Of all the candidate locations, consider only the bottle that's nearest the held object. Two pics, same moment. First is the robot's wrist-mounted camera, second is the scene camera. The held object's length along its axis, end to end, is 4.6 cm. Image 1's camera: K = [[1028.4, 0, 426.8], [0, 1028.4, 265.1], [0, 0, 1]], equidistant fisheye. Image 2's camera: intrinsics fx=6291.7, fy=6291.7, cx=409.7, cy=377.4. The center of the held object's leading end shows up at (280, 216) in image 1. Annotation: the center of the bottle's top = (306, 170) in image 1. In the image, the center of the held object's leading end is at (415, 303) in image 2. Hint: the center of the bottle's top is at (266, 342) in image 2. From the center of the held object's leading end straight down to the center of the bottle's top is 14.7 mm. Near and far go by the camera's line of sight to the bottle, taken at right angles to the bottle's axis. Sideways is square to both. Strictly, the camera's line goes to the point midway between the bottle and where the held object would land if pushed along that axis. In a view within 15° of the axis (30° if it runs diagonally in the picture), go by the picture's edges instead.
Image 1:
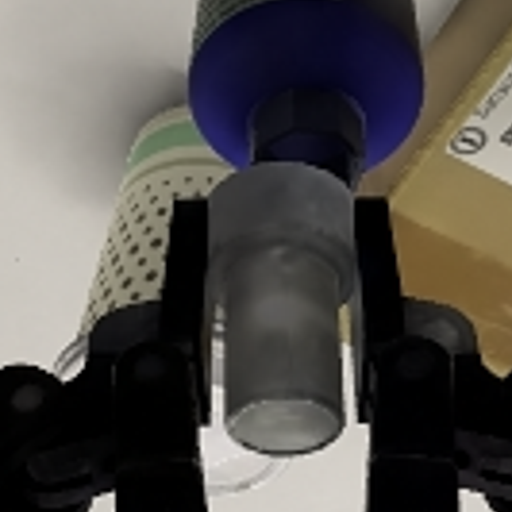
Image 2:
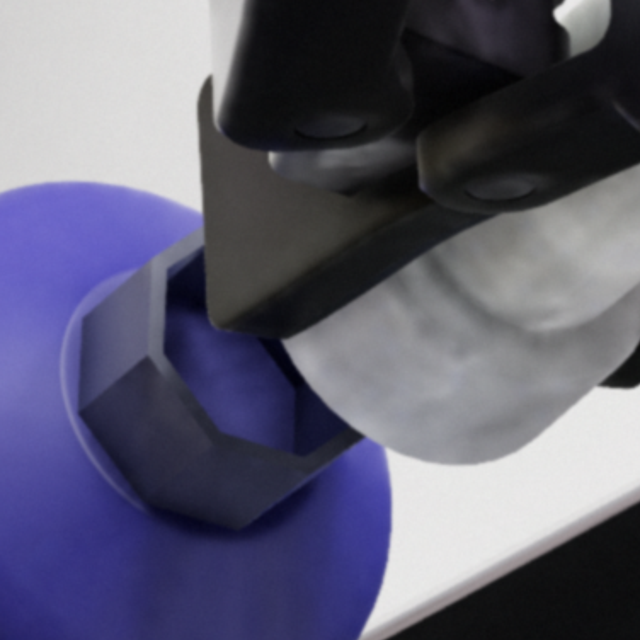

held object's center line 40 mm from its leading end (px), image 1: (284, 398)
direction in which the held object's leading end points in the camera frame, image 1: [-0.10, -0.76, 0.64]
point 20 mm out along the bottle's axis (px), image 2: (392, 238)
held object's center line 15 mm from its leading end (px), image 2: (513, 223)
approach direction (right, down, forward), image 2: [-0.52, 0.41, 0.75]
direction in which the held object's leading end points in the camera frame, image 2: [-0.51, 0.41, 0.76]
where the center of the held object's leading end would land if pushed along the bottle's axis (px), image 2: (322, 377)
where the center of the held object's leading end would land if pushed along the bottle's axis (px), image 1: (281, 161)

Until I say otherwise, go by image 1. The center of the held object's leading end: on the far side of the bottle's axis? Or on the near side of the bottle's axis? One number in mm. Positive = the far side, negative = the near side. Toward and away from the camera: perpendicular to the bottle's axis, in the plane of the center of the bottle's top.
-2.6

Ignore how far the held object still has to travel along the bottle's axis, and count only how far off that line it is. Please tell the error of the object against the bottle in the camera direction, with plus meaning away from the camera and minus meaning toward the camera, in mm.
-2.6 mm

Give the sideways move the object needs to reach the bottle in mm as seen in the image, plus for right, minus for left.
+5.1 mm

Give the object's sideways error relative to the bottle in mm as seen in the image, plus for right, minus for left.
-5.1 mm

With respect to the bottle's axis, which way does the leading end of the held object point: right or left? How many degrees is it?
left, 1°
